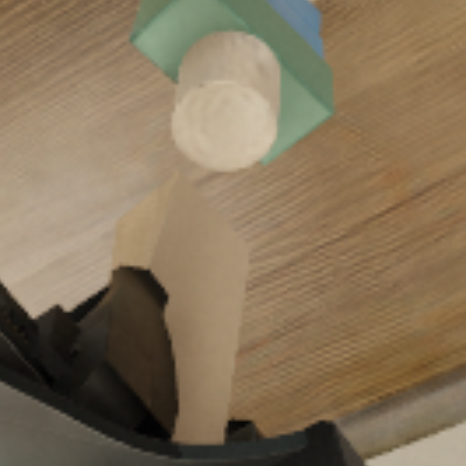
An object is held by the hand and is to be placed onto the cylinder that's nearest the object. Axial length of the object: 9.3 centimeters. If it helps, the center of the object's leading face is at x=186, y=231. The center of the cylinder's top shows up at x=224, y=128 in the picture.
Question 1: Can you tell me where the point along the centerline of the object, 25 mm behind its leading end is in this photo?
x=181, y=278

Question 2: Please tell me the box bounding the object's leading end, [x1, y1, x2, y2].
[121, 168, 251, 290]

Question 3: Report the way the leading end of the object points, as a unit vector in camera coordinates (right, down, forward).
[0.02, -0.43, 0.90]

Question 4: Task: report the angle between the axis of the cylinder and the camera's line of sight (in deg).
31.8

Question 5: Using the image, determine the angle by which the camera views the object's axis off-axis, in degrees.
25.1

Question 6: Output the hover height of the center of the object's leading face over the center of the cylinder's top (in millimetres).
37

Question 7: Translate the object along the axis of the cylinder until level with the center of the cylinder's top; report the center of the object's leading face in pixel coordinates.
x=198, y=150

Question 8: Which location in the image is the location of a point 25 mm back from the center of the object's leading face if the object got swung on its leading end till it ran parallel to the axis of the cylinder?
x=177, y=298

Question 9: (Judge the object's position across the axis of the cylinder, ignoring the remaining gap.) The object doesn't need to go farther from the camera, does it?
No, it doesn't.

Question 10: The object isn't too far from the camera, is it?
Yes, it is.

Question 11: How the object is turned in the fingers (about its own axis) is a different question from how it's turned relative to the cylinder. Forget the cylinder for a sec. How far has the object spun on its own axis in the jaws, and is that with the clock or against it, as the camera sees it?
5.7 degrees against the clock

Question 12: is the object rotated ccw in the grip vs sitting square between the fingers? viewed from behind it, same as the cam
yes

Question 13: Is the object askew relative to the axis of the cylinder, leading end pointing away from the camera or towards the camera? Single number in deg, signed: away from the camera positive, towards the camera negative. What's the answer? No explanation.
+12.9

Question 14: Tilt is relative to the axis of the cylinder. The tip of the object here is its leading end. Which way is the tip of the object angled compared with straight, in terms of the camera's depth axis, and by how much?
Away from the camera, 12.9°
